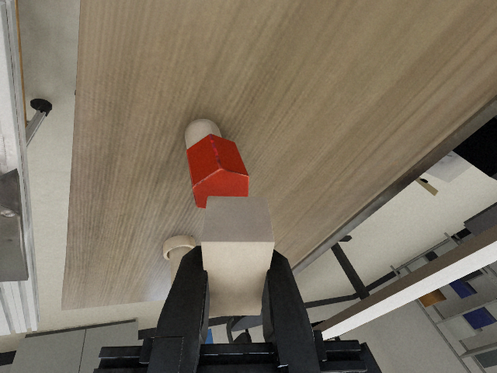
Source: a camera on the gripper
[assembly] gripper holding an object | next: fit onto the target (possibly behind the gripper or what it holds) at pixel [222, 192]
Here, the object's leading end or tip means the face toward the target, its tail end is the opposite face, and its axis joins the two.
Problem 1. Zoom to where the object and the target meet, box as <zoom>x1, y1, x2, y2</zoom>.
<zoom>150, 130, 330, 310</zoom>
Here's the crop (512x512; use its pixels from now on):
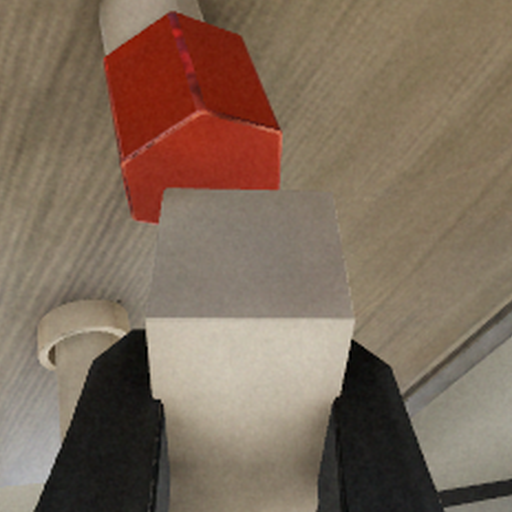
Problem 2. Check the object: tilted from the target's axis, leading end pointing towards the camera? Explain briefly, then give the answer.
If it were straight, the object would be seen about 61° from end-on
It's seen about 49° from end-on
Its tail end leans 61 - 49 = 12° towards the camera, so its leading end points away from the camera
Answer: No
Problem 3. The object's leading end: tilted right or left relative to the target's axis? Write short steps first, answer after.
Leading end at [243, 308]
20 mm back along its center line: [244, 395]
If it were straight, that would be at [270, 402]
The difference has a component of 23.0 px left
At about 5.58 px/mm, that's 23.0 / 5.58 = 4.1 mm
Its tail end leans asin(4.1 / 20) = 12° that way, so its leading end points right
Answer: Right
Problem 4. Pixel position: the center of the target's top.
[205, 177]
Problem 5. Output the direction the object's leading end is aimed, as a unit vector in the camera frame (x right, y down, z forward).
[-0.05, -0.59, 0.80]
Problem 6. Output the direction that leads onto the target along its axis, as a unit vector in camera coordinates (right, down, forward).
[-0.28, -0.71, 0.65]
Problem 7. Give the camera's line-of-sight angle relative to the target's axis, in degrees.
49 degrees
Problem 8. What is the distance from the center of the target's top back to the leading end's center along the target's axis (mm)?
39.0 mm
